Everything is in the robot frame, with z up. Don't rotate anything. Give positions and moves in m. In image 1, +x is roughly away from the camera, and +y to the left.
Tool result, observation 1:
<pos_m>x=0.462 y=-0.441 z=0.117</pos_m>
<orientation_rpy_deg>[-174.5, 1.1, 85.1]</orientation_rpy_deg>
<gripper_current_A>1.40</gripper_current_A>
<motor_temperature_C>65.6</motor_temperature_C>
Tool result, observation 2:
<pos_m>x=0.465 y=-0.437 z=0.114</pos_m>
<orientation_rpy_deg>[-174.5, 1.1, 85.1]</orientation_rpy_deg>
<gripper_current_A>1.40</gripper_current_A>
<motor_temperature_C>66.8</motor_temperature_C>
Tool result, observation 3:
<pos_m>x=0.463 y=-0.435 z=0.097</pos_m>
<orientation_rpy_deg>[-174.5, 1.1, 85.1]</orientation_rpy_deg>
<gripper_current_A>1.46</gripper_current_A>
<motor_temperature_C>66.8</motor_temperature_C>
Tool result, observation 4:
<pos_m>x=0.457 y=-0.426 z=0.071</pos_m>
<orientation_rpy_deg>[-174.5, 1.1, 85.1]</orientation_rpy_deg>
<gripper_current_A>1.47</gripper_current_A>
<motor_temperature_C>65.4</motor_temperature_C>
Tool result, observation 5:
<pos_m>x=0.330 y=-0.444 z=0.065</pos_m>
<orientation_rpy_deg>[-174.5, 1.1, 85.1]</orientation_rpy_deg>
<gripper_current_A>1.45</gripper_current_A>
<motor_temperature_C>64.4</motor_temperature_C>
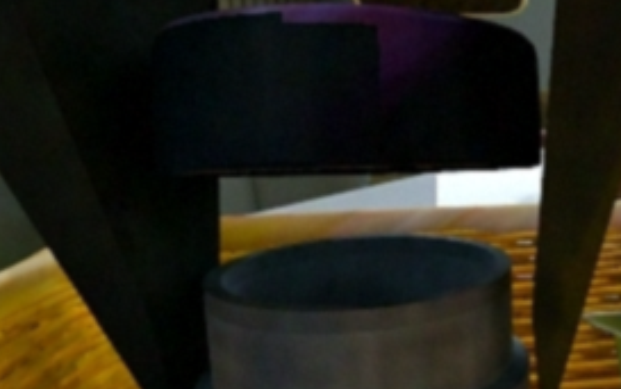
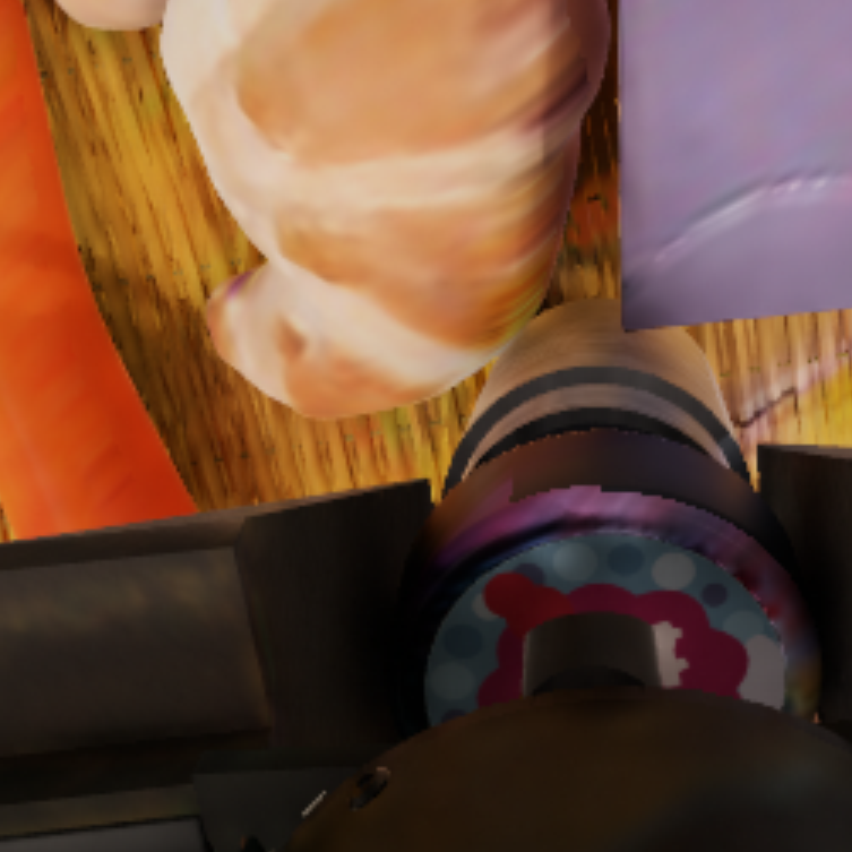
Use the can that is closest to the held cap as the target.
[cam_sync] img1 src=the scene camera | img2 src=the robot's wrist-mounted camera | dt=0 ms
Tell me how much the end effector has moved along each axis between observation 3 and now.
x=-0.133 y=-0.009 z=-0.032
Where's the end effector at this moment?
x=0.330 y=-0.444 z=0.065
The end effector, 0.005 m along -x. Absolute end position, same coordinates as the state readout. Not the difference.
x=0.325 y=-0.444 z=0.065
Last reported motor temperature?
64.4 C
